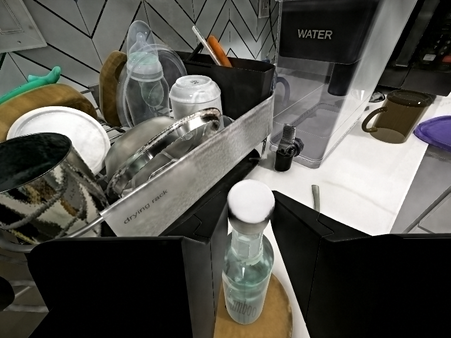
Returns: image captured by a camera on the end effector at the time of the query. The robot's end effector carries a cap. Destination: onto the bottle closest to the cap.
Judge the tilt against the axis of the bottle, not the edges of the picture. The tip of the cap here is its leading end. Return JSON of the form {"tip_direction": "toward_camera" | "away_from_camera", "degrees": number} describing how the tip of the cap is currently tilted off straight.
{"tip_direction": "away_from_camera", "degrees": 17}
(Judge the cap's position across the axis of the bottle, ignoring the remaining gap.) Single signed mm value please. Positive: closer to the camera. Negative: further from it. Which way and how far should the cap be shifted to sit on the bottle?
4.6
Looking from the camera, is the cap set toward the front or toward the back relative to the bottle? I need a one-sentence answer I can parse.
It is set toward the back.
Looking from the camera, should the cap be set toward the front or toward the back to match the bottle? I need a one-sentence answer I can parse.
It should be set toward the front.
